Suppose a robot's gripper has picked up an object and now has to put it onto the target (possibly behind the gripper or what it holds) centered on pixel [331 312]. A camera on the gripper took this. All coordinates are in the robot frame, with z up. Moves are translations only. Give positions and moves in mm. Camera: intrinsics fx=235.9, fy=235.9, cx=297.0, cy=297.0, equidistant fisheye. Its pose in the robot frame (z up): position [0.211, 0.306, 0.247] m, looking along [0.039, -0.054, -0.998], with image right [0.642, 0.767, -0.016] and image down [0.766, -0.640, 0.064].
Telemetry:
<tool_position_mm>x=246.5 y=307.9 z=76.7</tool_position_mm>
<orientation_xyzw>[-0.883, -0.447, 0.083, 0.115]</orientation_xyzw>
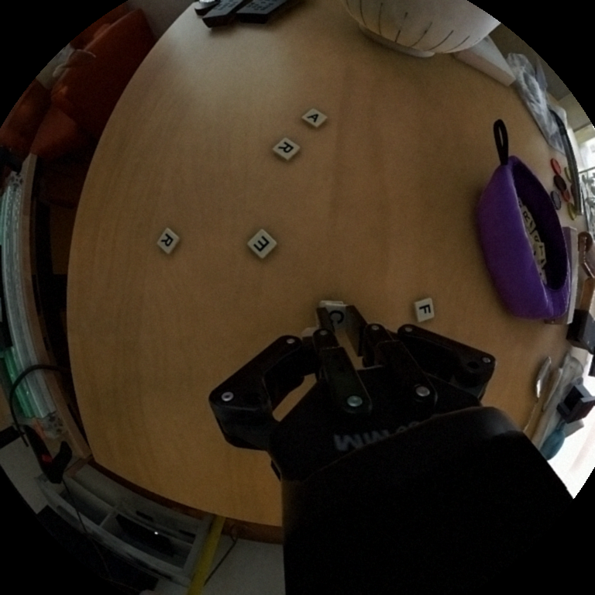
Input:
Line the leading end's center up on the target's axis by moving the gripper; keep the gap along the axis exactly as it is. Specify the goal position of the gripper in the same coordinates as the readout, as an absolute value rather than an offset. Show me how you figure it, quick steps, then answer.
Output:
Now at x=246.5 y=307.9 z=76.7
Move by x=0.0 y=-0.3 z=0.0
x: 246.5 + 0.0 = 246.5
y: 307.9 - 0.3 = 307.6
z: 76.7 + 0.0 = 76.7
Answer: x=246.5 y=307.6 z=76.7

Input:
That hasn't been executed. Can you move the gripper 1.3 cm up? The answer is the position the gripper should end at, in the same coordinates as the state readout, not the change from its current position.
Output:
x=246.5 y=307.9 z=89.7
